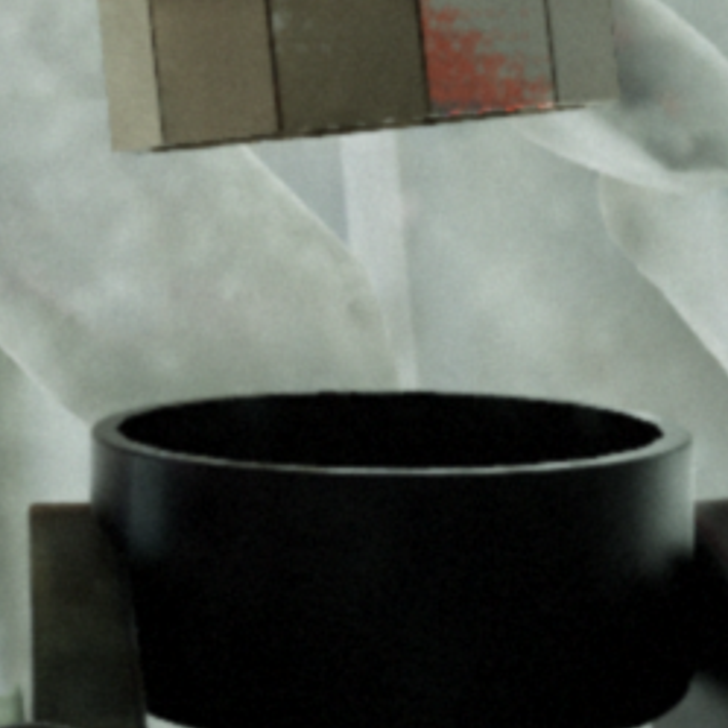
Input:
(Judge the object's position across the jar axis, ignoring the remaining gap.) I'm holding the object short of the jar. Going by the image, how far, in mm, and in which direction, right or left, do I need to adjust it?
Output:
0.7 mm, right
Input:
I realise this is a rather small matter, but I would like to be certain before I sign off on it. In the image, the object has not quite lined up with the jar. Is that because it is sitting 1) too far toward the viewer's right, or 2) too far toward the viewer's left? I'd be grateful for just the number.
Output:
2
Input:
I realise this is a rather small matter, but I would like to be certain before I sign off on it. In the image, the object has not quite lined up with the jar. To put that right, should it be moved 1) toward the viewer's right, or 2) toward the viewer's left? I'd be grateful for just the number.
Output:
1
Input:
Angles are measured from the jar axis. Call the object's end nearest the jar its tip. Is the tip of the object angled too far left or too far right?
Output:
Too far right
